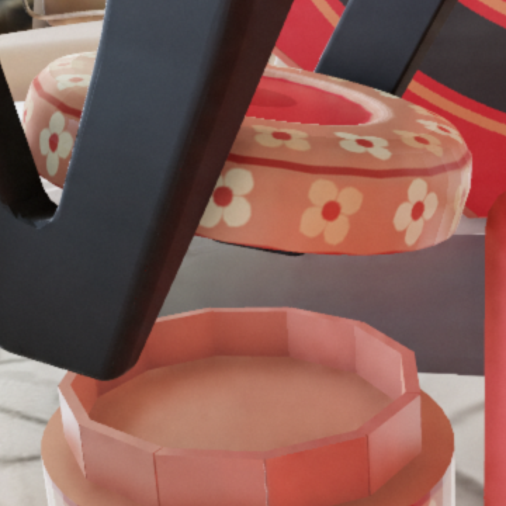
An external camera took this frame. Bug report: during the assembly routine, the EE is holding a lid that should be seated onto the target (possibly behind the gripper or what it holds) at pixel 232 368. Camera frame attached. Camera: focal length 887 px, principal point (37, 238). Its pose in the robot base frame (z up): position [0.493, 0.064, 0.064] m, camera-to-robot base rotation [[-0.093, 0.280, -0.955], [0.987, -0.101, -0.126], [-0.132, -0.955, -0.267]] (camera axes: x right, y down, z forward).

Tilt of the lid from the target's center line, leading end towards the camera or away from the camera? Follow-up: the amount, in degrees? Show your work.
If it were straight, the lid would be seen about 78° from end-on
It's seen about 75° from end-on
Its top leans 78 - 75 = 3° towards the camera, so its leading end points away from the camera
Final answer: 3° away
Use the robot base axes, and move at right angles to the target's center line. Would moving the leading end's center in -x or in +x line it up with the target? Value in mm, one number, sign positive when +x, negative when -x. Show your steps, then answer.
Move right ≈ -1.5 mm, along [0.09, 1.00, 0.00]
Move away from the camera ≈ -0.7 mm, along [-1.00, 0.09, 0.00]
x: -1.5 × 0.09 + -0.7 × -1.0 = 0.6 mm
Final answer: +0.6
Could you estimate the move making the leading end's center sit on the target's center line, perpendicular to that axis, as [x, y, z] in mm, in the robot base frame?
[0.6, -1.6, 0.0]
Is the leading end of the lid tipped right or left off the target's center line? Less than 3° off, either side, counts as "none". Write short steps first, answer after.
Leading end at (230, 169)
10 mm back along its center line: (250, 76)
If it were straight, that would be at (223, 75)
The difference has a component of 26.3 px right
At about 10.02 px/mm, that's 26.3 / 10.02 = 2.6 mm
Its top leans asin(2.6 / 10) = 15° that way, so its leading end points left
Final answer: Left
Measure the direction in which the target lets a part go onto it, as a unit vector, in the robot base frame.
[0.00, 0.00, -1.00]
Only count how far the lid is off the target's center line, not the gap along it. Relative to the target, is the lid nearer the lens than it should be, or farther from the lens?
Farther
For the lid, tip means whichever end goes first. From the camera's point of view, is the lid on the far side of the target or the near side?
The far side
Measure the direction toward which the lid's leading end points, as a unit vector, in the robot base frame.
[-0.08, -0.26, -0.96]
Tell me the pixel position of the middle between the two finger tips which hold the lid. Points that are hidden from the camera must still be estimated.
(176, 294)
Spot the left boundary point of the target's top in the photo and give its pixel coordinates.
(60, 376)
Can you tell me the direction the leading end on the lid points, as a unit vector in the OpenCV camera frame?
[-0.12, 0.92, 0.37]
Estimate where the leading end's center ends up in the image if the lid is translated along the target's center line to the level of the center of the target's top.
(245, 365)
